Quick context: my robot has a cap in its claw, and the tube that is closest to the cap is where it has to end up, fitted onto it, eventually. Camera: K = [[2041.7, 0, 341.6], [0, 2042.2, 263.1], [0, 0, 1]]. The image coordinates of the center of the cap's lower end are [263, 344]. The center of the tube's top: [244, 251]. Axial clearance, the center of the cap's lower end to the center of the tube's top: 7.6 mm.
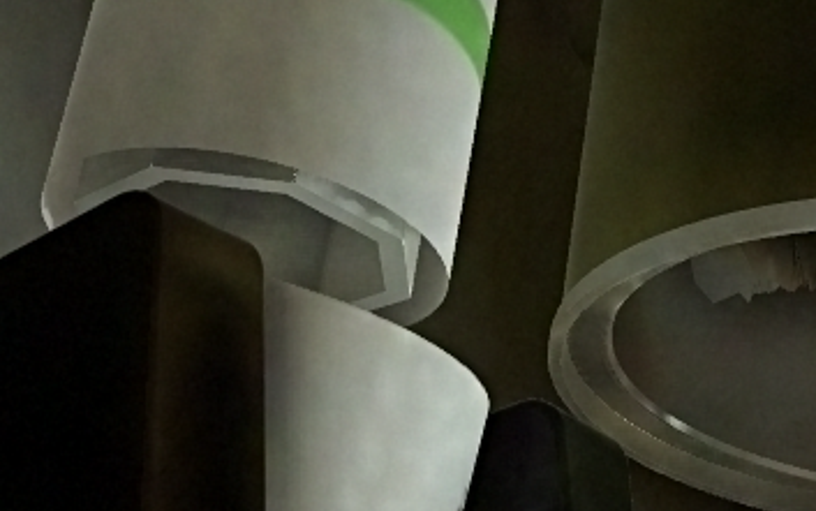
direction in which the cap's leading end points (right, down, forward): [0.25, -0.92, 0.30]
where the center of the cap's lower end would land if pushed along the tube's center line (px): [290, 212]
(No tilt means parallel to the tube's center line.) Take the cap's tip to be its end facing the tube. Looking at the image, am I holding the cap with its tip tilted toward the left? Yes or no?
No
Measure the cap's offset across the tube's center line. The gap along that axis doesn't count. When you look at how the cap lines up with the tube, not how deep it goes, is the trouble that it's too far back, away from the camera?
No
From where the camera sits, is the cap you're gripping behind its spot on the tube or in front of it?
In front
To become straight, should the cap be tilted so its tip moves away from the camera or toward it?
It should be tilted so its tip moves away from the camera.
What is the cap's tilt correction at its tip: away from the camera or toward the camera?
The tip needs 6.6° away from the camera.
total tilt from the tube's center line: 7.9°
